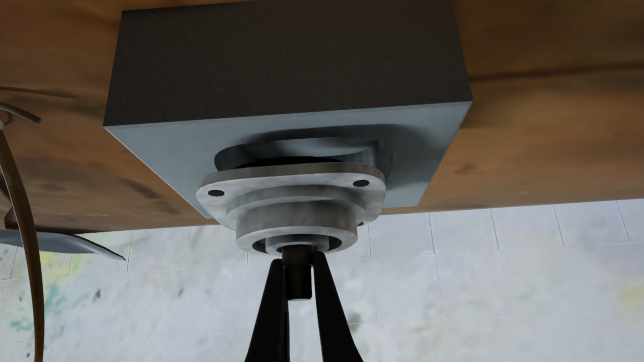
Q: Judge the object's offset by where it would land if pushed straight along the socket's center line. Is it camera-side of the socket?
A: Yes.

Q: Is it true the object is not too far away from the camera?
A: Yes

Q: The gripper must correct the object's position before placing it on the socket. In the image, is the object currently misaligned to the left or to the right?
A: To the left

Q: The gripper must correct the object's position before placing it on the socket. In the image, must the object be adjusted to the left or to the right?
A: To the right
